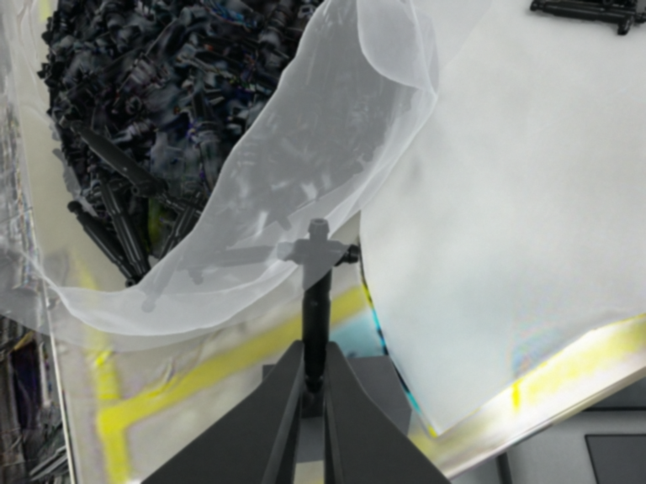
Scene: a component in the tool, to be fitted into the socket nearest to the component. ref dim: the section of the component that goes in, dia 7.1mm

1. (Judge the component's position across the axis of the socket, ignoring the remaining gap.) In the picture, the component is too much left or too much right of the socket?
Too much right
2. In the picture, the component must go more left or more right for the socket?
More left
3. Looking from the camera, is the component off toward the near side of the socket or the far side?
Far side
